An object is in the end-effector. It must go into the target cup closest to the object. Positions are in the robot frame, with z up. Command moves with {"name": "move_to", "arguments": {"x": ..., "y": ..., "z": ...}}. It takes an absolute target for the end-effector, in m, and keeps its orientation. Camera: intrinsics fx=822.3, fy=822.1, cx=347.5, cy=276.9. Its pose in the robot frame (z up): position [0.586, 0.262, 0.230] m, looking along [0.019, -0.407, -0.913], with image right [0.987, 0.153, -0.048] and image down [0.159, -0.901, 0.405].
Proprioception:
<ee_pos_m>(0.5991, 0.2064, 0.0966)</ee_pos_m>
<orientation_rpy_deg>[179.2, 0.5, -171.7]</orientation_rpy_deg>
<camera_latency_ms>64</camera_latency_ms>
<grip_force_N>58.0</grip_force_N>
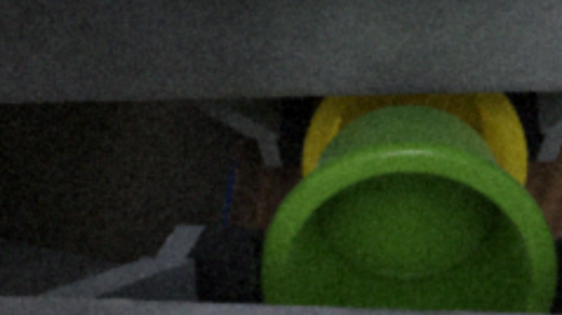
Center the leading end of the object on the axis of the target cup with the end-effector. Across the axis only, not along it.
{"name": "move_to", "arguments": {"x": 0.6021, "y": 0.2035, "z": 0.0966}}
